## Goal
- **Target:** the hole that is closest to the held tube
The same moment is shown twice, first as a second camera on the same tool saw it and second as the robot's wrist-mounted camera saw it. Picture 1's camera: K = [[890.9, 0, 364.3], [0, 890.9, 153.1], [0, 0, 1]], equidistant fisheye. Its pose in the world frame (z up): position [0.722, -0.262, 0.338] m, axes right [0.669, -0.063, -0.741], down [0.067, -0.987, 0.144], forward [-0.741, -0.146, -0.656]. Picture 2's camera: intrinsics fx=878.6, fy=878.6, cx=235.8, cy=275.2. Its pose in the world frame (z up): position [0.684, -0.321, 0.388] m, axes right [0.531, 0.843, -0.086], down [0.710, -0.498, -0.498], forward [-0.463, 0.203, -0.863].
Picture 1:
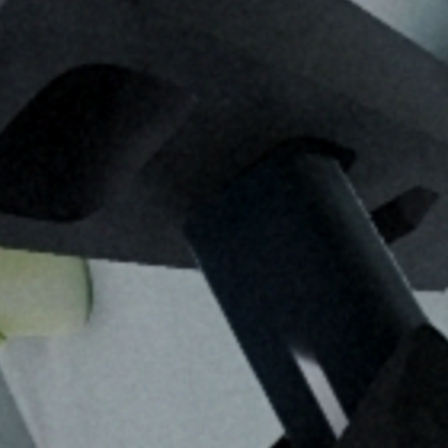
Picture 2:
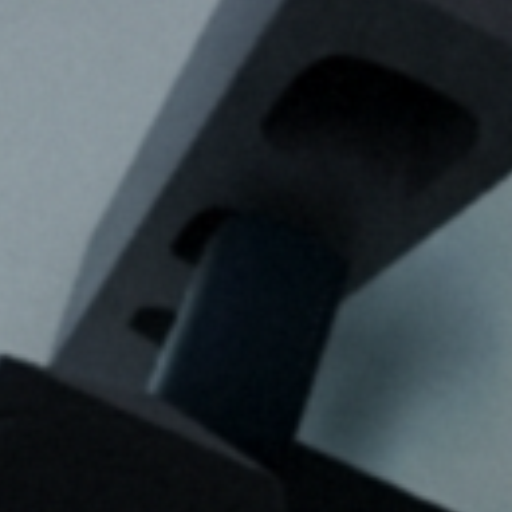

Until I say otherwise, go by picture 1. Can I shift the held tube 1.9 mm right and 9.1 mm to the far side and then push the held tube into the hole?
No. Tilt the held tube's rear end 3° right and 7° to the near side, pivoting on its leading end. Then make that move, and push it straight in.
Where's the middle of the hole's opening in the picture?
(272, 195)
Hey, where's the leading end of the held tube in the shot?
(256, 195)
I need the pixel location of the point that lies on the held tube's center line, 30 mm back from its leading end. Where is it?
(360, 384)
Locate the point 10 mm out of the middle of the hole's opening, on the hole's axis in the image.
(304, 247)
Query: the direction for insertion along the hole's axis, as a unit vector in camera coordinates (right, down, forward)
[-0.52, -0.74, 0.43]
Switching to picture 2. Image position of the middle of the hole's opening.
(251, 254)
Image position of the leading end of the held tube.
(280, 252)
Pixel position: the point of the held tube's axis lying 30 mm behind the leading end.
(217, 425)
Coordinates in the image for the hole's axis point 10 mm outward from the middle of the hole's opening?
(239, 305)
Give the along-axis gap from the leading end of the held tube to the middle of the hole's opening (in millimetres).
3.2 mm
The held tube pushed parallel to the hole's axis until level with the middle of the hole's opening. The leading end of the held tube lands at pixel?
(284, 235)
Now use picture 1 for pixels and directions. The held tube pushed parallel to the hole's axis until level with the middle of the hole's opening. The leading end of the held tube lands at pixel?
(245, 178)
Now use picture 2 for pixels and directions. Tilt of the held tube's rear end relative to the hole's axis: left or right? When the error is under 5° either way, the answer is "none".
Left
